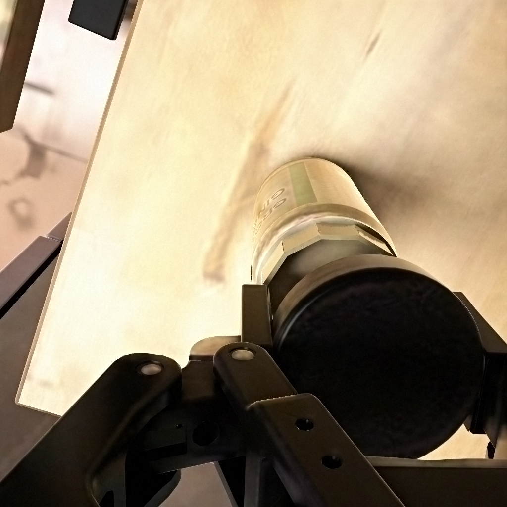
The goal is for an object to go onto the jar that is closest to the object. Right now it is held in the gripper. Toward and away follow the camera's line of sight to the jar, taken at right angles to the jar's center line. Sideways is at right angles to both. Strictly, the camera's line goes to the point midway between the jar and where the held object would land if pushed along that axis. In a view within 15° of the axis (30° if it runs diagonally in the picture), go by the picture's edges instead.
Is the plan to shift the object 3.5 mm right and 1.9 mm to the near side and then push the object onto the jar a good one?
Not yet. That move goes the wrong way. Tilt the object's rear end 3.1° left and 6.7° to the far side, pivoting on its leading end. Move the object 3.5 mm left and 1.9 mm to the near side. Then push it straight on.
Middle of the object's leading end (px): (364, 349)
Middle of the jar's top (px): (334, 304)
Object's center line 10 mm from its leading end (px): (373, 365)
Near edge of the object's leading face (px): (331, 259)
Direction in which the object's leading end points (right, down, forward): [-0.02, -0.21, 0.98]
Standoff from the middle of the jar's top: 25.4 mm
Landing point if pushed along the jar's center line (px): (347, 305)
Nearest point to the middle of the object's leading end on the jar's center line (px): (348, 347)
